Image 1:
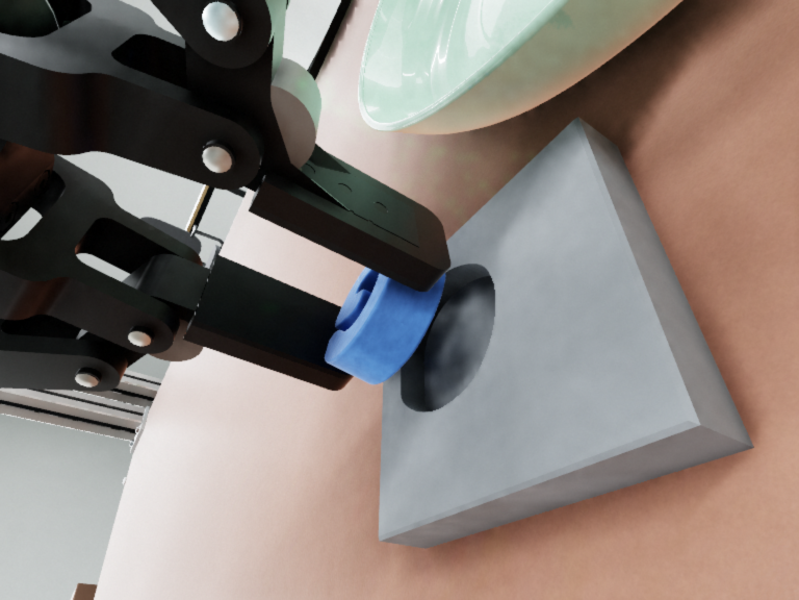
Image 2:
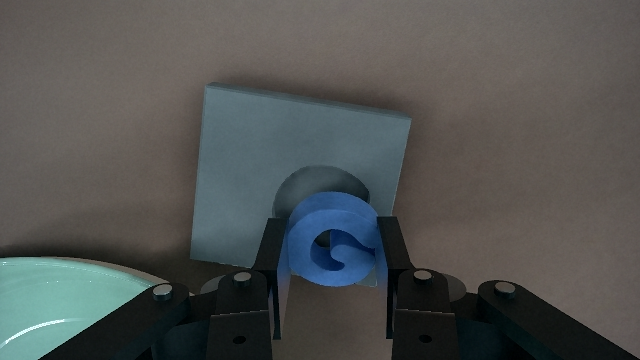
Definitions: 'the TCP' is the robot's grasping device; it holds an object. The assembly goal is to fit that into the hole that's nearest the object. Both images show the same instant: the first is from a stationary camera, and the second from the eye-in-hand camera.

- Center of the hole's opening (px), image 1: [442, 337]
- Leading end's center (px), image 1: [404, 323]
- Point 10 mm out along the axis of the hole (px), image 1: [405, 322]
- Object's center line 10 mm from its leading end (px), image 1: [367, 303]
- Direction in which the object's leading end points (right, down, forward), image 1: [0.84, 0.48, 0.27]
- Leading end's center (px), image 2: [332, 228]
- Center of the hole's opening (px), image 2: [321, 209]
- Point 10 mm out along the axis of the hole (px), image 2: [320, 219]
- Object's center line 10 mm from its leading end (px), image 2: [332, 245]
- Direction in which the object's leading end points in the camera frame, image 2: [0.02, -0.47, 0.88]
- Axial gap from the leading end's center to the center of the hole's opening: 7 mm
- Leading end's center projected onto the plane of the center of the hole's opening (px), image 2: [332, 221]
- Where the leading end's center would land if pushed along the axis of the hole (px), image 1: [429, 333]

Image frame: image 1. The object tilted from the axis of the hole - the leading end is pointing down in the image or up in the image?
Down

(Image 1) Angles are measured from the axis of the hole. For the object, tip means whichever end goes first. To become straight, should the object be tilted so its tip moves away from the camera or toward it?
It should be tilted so its tip moves away from the camera.

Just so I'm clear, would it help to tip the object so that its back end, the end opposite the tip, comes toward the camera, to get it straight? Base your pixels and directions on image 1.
Yes

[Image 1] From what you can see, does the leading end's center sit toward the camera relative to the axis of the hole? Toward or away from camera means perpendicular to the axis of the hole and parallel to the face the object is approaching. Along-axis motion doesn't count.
No

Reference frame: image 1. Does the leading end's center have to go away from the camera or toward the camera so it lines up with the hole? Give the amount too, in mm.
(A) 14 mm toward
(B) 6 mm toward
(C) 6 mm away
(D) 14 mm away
B

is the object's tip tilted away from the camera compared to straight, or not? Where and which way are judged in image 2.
no

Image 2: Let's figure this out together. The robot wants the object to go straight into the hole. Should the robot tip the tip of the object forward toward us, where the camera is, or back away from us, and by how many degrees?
Back away from us, 12 degrees.
